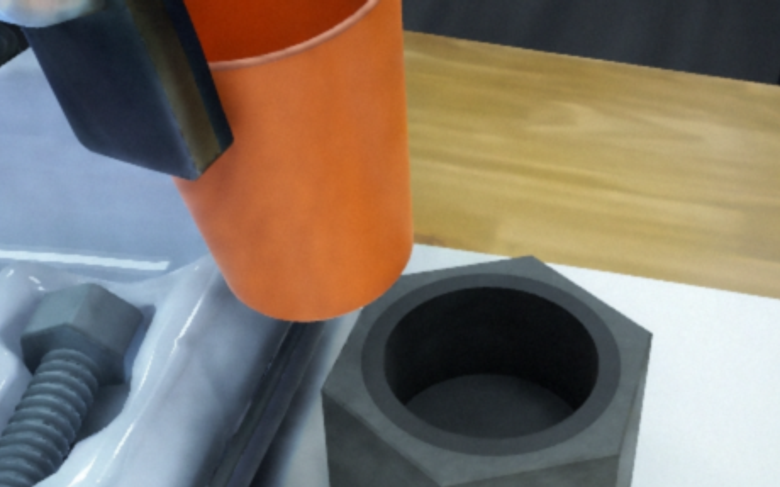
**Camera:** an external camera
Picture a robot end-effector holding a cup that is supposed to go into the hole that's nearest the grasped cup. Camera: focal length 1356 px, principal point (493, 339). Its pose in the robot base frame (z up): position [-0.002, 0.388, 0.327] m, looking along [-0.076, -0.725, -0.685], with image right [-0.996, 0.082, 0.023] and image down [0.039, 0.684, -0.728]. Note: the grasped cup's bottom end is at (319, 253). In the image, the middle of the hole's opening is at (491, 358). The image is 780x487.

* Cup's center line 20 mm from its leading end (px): (293, 155)
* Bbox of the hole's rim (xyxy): [383, 287, 599, 438]
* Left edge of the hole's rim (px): (382, 361)
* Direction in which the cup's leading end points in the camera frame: [0.09, 0.66, 0.75]
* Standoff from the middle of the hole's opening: 23.7 mm
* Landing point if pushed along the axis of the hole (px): (328, 362)
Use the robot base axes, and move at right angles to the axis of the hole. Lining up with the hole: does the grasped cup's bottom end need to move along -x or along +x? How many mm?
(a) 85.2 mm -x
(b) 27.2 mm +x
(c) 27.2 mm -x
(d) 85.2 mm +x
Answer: c
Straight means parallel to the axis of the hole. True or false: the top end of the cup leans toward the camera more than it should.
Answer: True
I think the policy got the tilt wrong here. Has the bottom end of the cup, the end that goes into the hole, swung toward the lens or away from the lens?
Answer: away
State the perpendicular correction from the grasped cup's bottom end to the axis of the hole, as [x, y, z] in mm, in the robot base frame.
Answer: [-27.2, 0.6, 0.0]
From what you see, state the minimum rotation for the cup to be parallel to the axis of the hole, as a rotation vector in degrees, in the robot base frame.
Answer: [5, -7, 0]
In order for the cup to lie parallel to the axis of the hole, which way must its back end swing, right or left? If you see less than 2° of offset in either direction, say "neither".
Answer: Right
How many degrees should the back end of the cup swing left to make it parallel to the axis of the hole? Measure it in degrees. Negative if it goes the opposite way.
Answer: -7
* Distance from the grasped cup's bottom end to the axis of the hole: 27.3 mm
